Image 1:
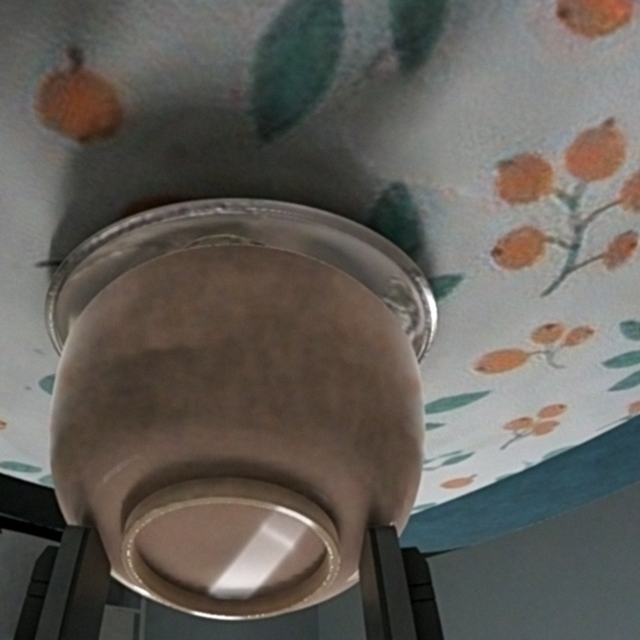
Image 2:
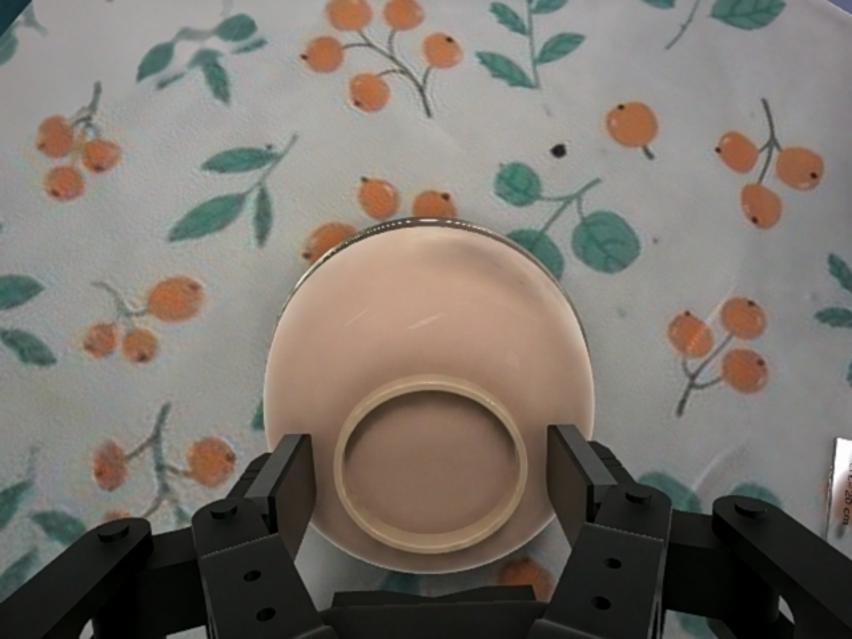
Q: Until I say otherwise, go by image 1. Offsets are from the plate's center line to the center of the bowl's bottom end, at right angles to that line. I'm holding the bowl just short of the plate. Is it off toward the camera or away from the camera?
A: It's off toward the camera.
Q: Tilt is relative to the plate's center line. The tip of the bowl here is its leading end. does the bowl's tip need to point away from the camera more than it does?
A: no
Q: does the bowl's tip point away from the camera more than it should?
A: yes
